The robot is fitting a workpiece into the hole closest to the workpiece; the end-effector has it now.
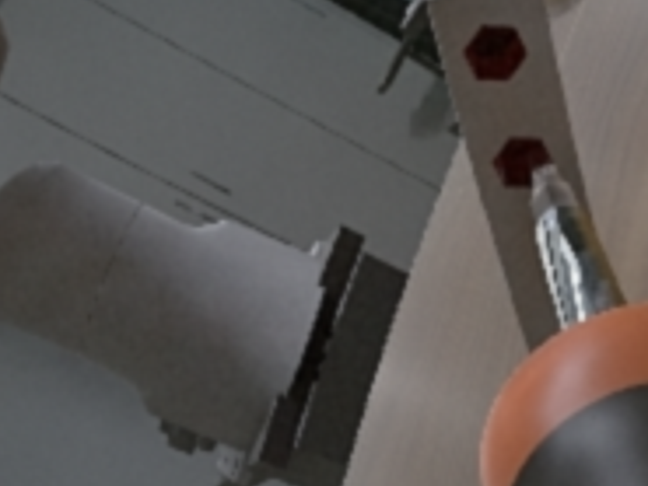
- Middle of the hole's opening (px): [522, 163]
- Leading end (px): [543, 171]
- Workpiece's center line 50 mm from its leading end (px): [596, 318]
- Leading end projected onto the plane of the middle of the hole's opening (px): [535, 144]
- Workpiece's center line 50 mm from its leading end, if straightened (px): [594, 327]
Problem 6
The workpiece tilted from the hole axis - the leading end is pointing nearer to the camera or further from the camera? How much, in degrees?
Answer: Further, 1 degree
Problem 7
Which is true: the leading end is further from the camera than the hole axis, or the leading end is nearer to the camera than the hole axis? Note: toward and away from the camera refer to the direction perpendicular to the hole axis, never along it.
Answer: Nearer
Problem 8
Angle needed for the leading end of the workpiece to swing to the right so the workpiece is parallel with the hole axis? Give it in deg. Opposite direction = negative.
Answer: 1
